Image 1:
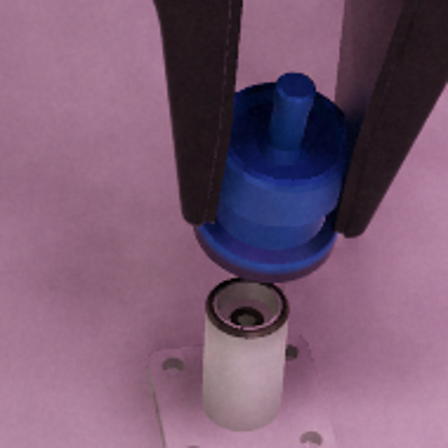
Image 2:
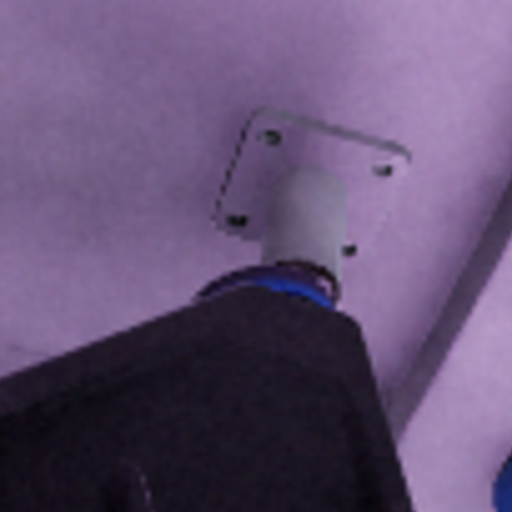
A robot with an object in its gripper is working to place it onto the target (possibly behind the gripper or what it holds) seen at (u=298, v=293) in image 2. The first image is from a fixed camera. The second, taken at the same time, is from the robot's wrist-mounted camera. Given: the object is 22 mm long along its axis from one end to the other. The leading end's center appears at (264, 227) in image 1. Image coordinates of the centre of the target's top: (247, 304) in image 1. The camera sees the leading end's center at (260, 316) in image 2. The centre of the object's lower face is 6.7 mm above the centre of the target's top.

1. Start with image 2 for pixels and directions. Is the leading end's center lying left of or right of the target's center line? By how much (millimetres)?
Left, 3.4 mm

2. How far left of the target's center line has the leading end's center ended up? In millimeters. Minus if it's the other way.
+3.4

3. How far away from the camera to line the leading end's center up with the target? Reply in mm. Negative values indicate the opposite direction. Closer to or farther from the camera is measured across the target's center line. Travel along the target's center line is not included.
+2.9

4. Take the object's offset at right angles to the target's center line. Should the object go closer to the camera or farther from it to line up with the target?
Farther

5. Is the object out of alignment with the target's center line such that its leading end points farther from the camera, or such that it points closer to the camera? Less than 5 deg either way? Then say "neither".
neither

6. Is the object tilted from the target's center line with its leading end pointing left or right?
Left

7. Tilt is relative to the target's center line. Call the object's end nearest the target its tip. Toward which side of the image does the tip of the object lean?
Left
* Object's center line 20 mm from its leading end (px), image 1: (293, 99)
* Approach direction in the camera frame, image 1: [-0.12, 0.68, 0.72]
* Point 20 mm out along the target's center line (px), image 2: (281, 445)
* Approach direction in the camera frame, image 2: [0.10, -0.52, 0.85]
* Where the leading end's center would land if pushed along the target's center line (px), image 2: (266, 268)
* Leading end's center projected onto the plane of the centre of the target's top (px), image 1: (261, 274)
